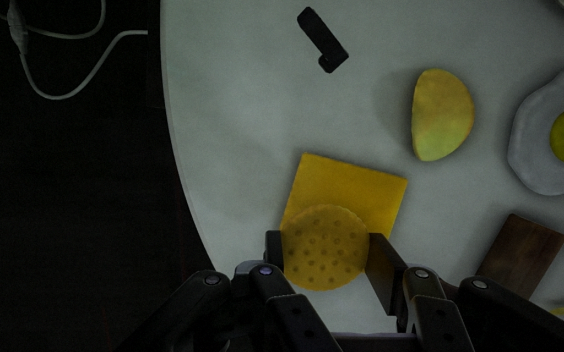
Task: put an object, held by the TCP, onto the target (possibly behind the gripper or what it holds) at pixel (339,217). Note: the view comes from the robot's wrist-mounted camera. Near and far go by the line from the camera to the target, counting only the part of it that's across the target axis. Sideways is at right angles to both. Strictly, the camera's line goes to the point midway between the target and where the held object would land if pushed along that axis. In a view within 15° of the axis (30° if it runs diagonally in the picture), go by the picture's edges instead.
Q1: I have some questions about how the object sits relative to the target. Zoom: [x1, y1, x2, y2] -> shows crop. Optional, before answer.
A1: [150, 32, 470, 352]
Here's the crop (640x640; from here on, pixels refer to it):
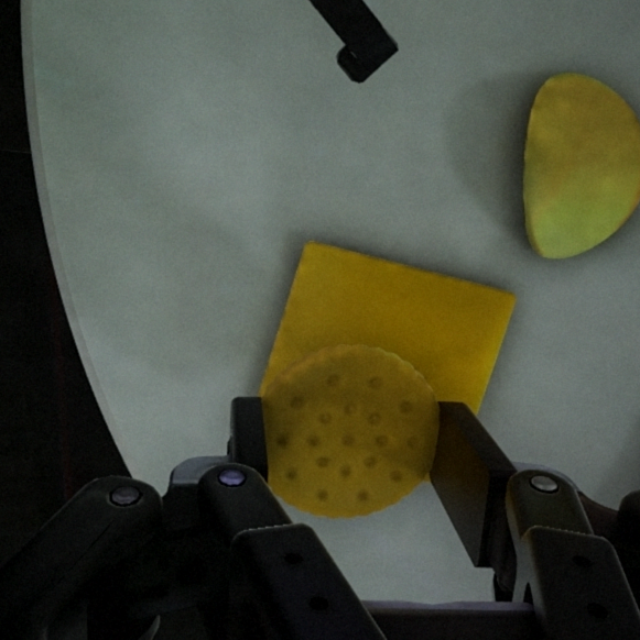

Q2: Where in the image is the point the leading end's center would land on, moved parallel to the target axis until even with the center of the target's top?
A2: (330, 385)

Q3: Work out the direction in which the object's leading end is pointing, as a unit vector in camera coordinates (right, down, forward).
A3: [-0.04, -0.35, 0.94]

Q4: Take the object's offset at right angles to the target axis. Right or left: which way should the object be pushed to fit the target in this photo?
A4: It should be pushed to the right.

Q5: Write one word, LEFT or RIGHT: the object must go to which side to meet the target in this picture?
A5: RIGHT

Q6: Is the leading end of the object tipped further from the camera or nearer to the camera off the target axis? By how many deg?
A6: 7.3° nearer

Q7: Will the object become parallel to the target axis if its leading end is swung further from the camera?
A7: yes

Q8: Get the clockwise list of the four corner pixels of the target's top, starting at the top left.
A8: (301, 237), (521, 294), (450, 492), (244, 443)

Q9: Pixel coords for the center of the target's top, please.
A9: (379, 371)

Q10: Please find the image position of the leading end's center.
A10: (344, 430)
